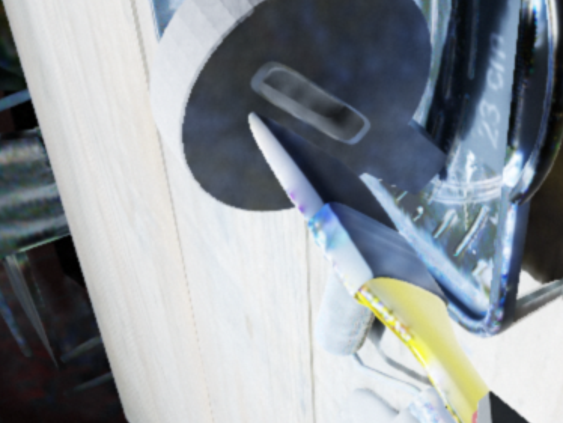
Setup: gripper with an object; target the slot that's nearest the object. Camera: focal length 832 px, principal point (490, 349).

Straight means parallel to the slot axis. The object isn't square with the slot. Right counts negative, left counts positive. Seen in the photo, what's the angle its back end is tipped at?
4°
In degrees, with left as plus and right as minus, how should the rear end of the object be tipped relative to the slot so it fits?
-4°
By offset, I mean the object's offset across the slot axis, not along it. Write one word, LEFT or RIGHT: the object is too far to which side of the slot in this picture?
LEFT
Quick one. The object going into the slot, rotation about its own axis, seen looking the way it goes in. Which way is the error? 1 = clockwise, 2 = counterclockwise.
1
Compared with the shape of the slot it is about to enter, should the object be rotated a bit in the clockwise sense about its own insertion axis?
No
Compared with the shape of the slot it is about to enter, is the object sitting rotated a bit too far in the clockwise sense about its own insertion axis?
Yes
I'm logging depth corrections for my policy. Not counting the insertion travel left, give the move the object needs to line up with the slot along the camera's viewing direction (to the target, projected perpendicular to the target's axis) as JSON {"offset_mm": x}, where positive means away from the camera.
{"offset_mm": 8.6}
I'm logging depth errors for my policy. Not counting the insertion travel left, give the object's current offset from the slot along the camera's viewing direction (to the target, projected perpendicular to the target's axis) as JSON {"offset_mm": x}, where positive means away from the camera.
{"offset_mm": -8.6}
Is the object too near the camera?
Yes
